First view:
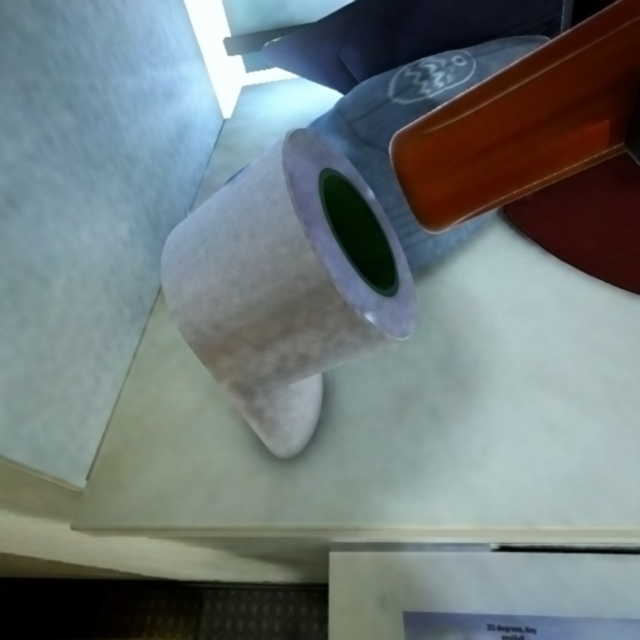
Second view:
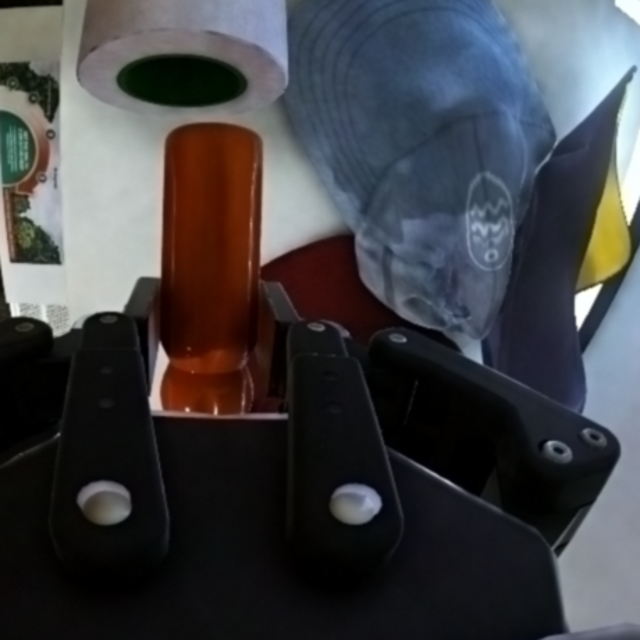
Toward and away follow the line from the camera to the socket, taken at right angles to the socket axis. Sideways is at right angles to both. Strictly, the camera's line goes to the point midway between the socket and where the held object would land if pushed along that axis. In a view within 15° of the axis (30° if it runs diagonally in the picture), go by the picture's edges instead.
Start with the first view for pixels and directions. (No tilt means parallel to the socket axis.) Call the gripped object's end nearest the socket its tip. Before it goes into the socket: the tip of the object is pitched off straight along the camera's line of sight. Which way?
Toward the lens

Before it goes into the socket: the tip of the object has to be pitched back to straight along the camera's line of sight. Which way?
Away from the lens

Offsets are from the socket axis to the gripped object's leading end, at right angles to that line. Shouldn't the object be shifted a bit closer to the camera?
Yes

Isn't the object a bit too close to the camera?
No

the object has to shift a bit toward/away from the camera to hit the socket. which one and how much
toward, 10.3 mm

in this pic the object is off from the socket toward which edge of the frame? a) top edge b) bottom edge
a

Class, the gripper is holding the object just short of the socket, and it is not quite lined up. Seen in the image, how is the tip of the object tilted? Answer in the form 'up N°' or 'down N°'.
up 4°
